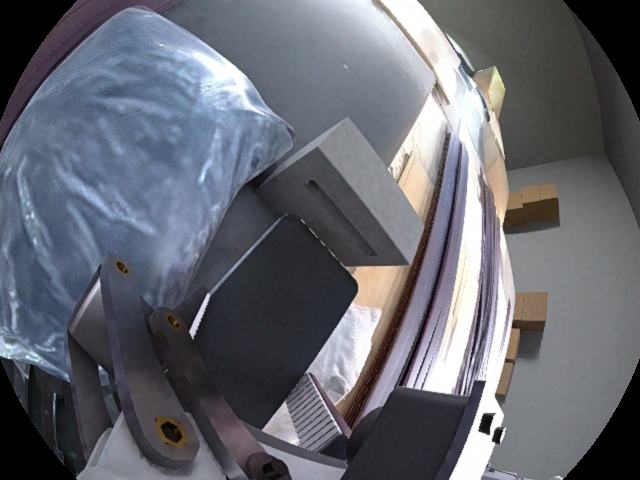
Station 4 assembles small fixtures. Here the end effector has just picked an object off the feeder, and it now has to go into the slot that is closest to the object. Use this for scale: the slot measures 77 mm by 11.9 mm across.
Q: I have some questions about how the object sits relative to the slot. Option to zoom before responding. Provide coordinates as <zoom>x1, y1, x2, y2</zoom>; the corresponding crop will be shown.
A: <zoom>120, 70, 480, 430</zoom>
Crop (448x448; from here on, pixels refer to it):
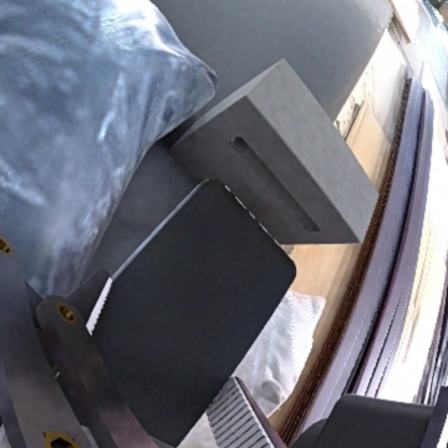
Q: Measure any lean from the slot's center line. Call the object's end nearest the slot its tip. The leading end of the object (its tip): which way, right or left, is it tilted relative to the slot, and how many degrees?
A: Right, 4.6°
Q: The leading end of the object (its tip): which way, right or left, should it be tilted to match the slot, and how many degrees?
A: Left, 4.6°
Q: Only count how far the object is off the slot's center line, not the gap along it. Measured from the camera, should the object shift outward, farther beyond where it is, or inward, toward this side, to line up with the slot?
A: Inward
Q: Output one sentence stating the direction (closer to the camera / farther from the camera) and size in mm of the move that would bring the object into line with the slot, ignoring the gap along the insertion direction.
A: Move it 4.3 mm closer to the camera.
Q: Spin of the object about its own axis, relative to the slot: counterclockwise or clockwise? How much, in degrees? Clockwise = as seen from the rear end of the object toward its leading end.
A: 6.5° counterclockwise
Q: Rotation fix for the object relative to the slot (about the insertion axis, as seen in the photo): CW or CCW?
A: CW
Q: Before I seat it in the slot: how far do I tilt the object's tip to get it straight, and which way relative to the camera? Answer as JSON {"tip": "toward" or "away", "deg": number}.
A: {"tip": "toward", "deg": 4.2}
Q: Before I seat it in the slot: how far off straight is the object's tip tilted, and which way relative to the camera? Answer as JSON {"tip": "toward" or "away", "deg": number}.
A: {"tip": "away", "deg": 4.2}
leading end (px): x=256, y=224
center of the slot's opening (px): x=278, y=189
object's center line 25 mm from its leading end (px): x=230, y=259
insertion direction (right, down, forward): [0.49, -0.75, 0.45]
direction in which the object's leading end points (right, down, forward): [0.54, -0.67, 0.51]
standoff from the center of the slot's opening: 24.0 mm
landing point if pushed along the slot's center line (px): x=276, y=193
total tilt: 6.2°
